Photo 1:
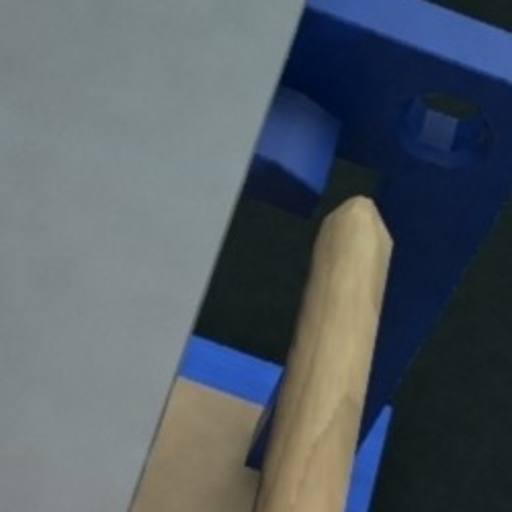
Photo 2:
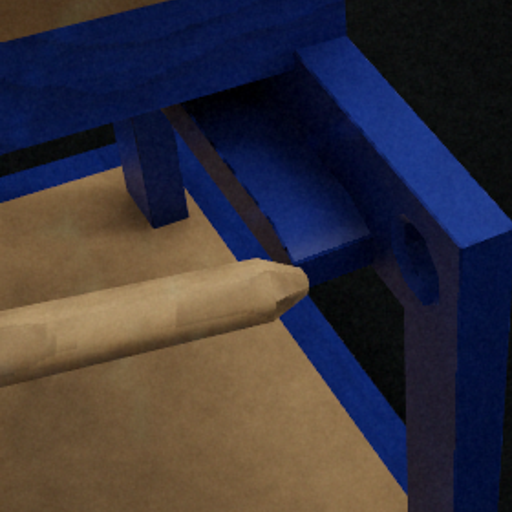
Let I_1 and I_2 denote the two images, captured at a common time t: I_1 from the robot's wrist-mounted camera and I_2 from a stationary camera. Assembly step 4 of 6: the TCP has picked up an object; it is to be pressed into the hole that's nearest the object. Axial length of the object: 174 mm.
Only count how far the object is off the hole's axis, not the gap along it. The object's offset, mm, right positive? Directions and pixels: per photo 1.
-7.1 mm
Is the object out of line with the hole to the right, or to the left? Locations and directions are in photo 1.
left
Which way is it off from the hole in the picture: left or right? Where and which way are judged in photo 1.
Left
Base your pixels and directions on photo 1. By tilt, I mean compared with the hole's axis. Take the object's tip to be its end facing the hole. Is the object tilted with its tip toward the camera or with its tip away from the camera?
It's tilted 12° with its tip away from the camera.
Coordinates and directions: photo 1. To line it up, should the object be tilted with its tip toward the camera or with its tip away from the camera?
Tilt it 12° with its tip toward the camera.
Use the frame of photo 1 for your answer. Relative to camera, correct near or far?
Near
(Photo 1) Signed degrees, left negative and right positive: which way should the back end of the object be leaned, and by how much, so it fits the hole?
-3°
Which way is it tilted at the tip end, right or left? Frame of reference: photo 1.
left
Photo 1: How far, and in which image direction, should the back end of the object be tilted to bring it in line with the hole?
3° to the left
